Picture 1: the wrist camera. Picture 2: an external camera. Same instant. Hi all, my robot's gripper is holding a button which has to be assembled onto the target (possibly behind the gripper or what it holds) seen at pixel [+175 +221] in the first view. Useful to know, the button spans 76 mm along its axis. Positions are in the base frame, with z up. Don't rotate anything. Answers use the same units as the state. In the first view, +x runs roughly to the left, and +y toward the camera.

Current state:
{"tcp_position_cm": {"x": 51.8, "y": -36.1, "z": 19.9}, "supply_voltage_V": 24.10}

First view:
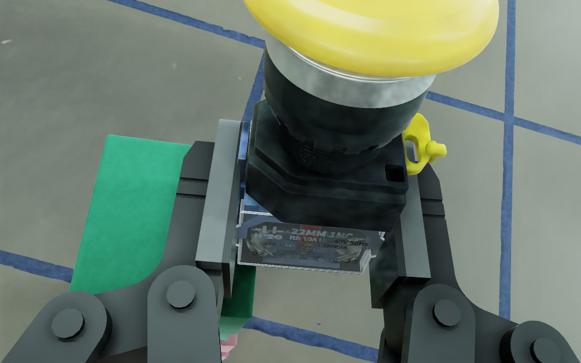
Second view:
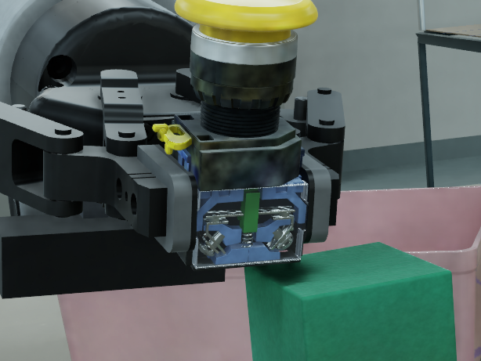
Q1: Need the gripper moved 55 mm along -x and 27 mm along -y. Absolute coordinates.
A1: {"x": 46.3, "y": -38.8, "z": 19.9}
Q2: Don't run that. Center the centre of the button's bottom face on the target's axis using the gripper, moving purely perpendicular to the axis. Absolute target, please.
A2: {"x": 55.2, "y": -36.2, "z": 19.9}
